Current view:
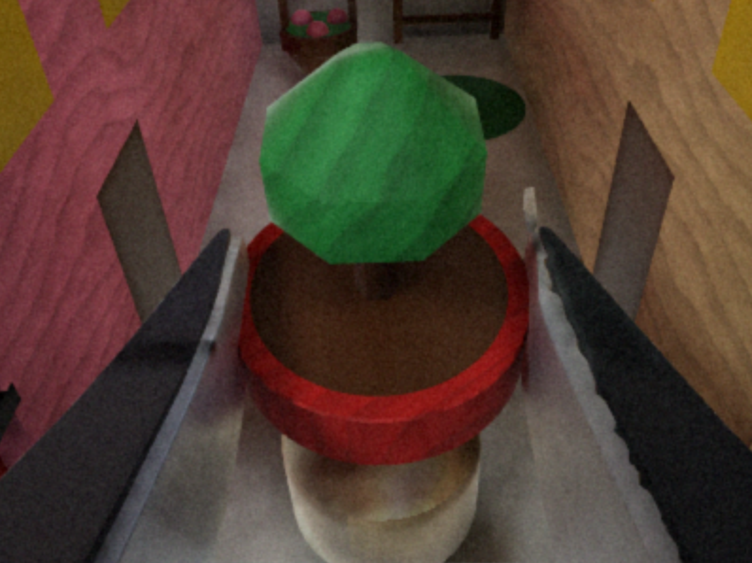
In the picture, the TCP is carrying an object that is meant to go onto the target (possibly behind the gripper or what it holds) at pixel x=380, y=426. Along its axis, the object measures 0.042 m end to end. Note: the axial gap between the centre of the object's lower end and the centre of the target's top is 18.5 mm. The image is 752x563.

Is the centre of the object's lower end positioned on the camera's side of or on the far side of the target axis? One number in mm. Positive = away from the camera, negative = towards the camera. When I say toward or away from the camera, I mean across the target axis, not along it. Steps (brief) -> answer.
Lower end at (379, 333), target at (380, 426)
Gap along the axis ≈ 18.5 mm
Pushed straight on, it lands at (383, 416)
Its miss has a component of 9.6 px away from the camera
Scale that way ≈ 5.64 px/mm
Offset = 9.6 / 5.64 = 1.7 mm
=> +1.7

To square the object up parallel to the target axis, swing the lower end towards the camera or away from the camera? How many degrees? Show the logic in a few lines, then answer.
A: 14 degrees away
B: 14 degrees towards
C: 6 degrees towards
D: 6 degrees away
If it were straight, the object would be seen about 43° from end-on
It's seen about 37° from end-on
Its top leans 43 - 37 = 6° towards the camera, so its lower end points away from the camera
=> C

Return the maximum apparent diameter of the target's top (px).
197 px

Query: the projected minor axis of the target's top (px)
168 px

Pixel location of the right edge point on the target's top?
(479, 422)

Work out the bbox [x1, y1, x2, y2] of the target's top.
[283, 351, 478, 519]

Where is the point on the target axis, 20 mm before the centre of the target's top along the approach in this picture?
(374, 335)

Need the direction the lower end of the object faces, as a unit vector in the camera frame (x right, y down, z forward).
[0.06, 0.72, 0.69]

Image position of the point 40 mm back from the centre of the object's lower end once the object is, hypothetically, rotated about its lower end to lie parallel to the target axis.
(364, 58)

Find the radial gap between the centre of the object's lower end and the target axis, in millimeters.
1.8 mm
